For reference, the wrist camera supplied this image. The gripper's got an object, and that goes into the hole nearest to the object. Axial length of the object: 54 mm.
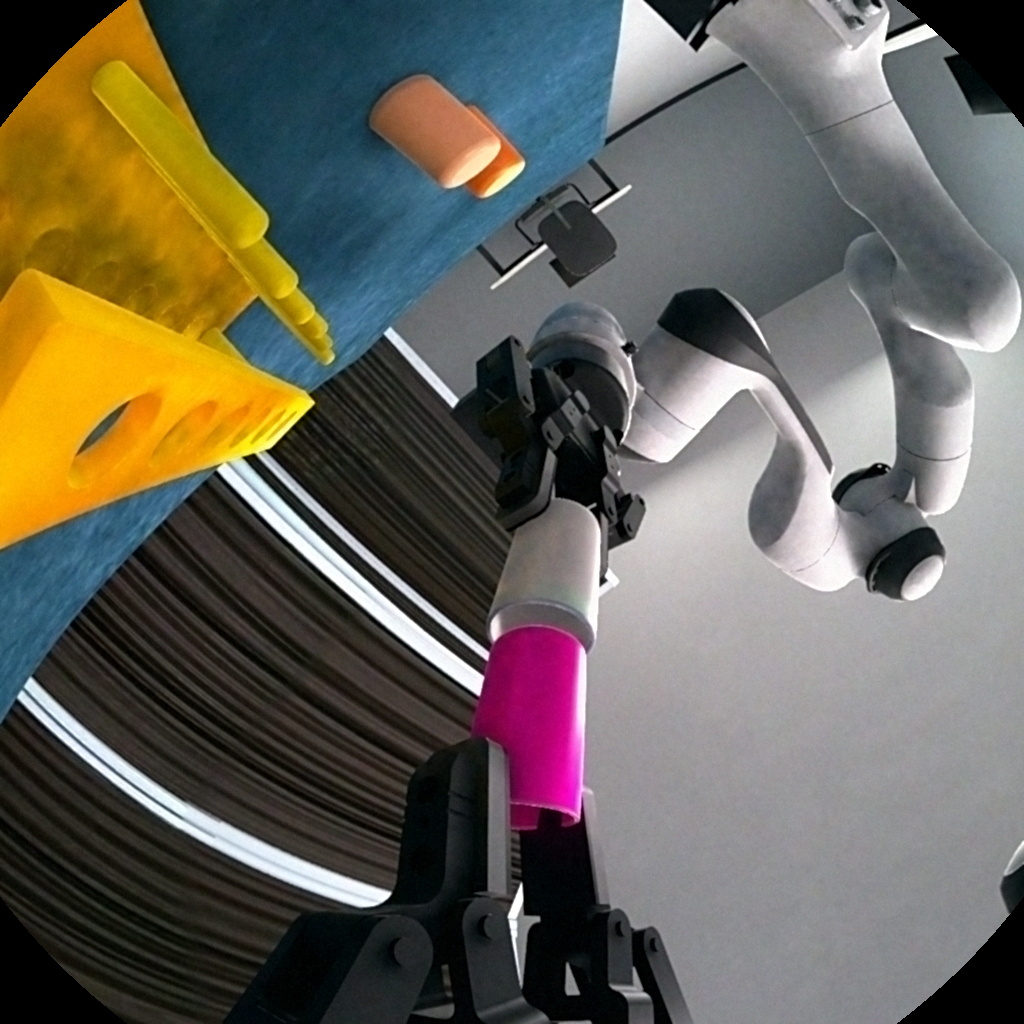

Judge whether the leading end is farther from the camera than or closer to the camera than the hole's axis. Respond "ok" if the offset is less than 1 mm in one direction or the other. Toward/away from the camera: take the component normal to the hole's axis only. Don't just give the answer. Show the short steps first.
Leading end at (538, 648), hole at (540, 637)
Gap along the axis ≈ 5.6 mm
Pushed straight in, it lands at (541, 634)
Its miss has a component of 2.9 px closer to the camera
Scale that way ≈ 1.84 px/mm
Offset = 2.9 / 1.84 = 1.6 mm
Answer: Closer
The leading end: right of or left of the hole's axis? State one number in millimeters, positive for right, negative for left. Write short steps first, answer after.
Leading end at (538, 648), hole at (540, 637)
Gap along the axis ≈ 5.6 mm
Pushed straight in, it lands at (541, 634)
Its miss has a component of 0.6 px right
Scale that way ≈ 3.09 px/mm
Offset = 0.6 / 3.09 = 0.2 mm
Answer: +0.2
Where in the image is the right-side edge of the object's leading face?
(581, 652)
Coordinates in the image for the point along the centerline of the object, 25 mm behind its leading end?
(532, 719)
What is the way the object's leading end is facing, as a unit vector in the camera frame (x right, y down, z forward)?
[0.11, -0.60, 0.79]
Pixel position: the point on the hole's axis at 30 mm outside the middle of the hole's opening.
(525, 718)
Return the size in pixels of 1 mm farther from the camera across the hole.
1.8
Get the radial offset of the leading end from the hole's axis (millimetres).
1.6
